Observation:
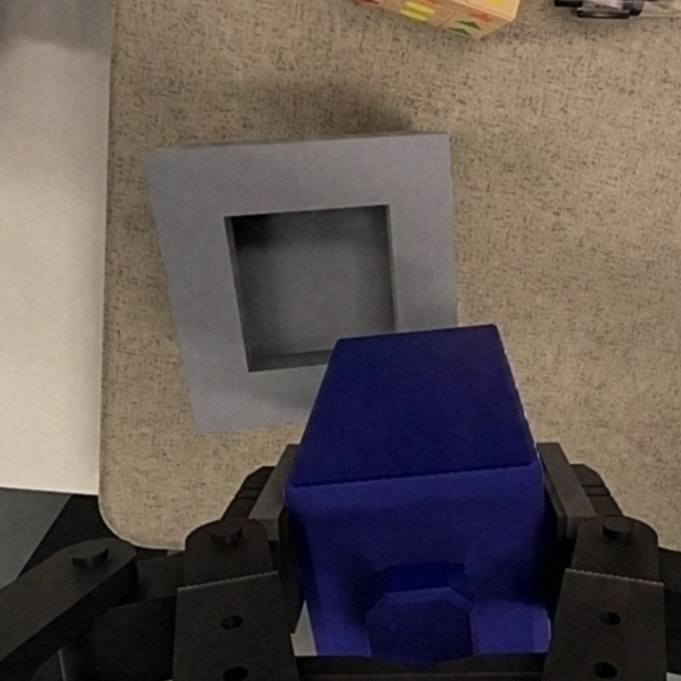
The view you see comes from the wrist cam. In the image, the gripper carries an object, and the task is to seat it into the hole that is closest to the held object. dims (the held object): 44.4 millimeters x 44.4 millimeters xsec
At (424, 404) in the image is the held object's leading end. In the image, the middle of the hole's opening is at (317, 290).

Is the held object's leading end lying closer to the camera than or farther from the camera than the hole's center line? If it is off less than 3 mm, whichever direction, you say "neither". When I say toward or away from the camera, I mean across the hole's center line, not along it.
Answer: Farther
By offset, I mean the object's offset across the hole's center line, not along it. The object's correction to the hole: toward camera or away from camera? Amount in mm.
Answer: Toward camera, 30.5 mm.
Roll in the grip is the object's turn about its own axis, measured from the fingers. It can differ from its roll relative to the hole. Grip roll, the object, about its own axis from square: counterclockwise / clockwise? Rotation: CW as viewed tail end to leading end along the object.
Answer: Counterclockwise
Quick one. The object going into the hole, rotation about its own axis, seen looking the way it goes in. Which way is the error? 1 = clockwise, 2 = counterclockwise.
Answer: 2
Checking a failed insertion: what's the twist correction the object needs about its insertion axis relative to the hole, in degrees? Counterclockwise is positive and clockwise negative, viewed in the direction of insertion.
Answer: -2°
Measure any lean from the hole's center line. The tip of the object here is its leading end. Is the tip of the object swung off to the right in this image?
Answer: Yes.
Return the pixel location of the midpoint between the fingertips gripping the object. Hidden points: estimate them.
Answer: (424, 493)
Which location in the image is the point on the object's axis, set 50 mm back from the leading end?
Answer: (424, 499)
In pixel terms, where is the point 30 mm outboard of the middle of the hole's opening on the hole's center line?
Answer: (316, 315)
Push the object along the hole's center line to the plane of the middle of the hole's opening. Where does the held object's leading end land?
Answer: (409, 364)
